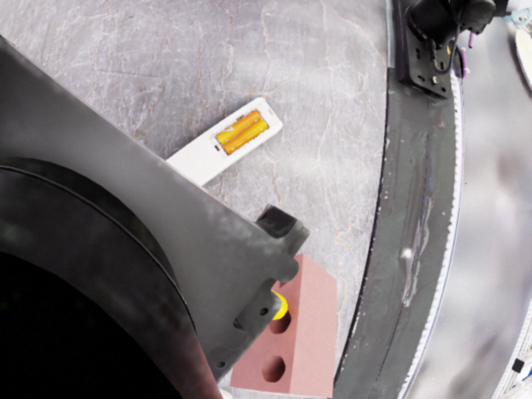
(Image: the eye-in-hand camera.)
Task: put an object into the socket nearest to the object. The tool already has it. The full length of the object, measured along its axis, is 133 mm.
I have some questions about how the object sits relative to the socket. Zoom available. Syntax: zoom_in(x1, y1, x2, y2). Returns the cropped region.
zoom_in(240, 270, 340, 370)
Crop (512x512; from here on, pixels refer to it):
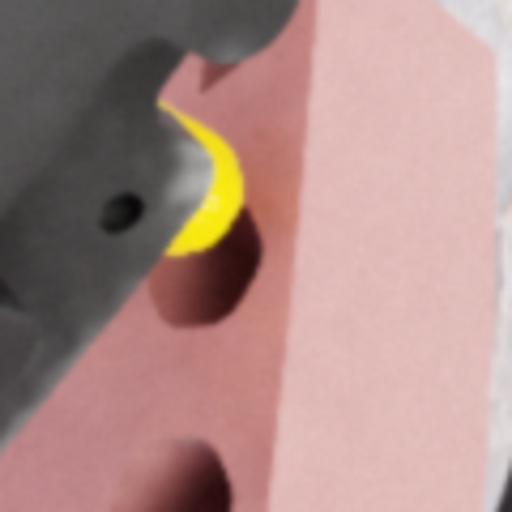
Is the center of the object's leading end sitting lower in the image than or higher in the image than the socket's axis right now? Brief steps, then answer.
Leading end at [220, 213], socket at [203, 262]
Gap along the axis ≈ 1.6 mm
Pushed straight in, it lands at [227, 217]
Its miss has a component of 51.1 px up in the image
Scale that way ≈ 7.81 px/mm
Offset = 51.1 / 7.81 = 6.5 mm
=> higher
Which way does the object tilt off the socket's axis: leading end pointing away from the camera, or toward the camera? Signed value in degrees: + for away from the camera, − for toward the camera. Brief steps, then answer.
Leading end at [220, 213]
10 mm back along its center line: [160, 180]
If it were straight, that would be at [170, 187]
The difference has a component of 13.5 px away from the camera
At about 5.76 px/mm, that's 13.5 / 5.76 = 2.3 mm
Its tail end leans asin(2.3 / 10) = 13° that way, so its leading end points toward the camera
=> -13
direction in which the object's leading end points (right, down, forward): [0.76, 0.59, 0.29]
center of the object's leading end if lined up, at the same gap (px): [195, 258]
